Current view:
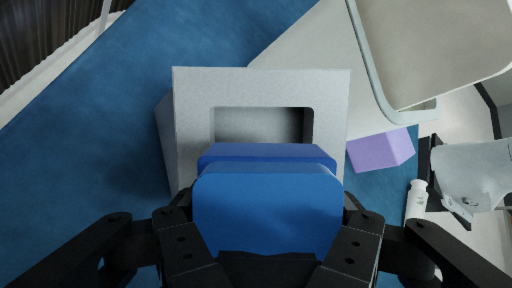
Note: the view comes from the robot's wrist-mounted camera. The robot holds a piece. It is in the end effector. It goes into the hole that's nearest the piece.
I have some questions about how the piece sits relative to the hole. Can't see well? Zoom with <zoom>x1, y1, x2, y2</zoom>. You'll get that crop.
<zoom>130, 30, 380, 280</zoom>
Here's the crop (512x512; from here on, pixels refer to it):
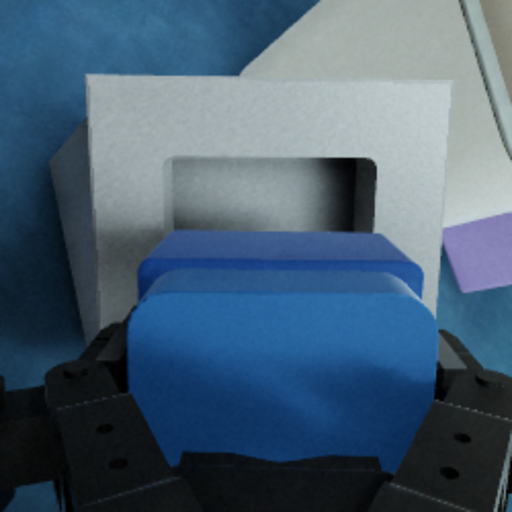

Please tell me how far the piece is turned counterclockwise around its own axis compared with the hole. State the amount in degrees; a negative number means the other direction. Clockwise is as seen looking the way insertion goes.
0

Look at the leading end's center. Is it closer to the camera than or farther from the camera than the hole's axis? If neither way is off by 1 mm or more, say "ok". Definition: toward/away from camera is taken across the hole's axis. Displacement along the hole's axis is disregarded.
Farther

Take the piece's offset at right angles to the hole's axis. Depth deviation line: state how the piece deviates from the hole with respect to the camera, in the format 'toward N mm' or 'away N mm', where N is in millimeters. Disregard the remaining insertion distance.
away 18.4 mm

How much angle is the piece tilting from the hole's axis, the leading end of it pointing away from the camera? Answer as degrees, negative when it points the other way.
2

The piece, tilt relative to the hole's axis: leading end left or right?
Right

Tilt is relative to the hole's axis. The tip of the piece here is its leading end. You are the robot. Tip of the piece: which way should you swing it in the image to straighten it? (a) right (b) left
b
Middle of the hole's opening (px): (269, 261)
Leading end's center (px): (275, 337)
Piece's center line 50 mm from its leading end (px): (279, 426)
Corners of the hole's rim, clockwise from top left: (162, 156), (377, 157), (366, 357), (167, 359)
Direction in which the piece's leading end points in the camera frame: [0.01, -0.19, 0.98]

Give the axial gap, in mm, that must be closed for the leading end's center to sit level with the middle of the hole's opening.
Hard to tell from this far: probably 6 to 25 mm. A closer look would help.
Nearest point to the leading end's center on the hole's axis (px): (273, 277)
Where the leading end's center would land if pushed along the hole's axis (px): (270, 316)
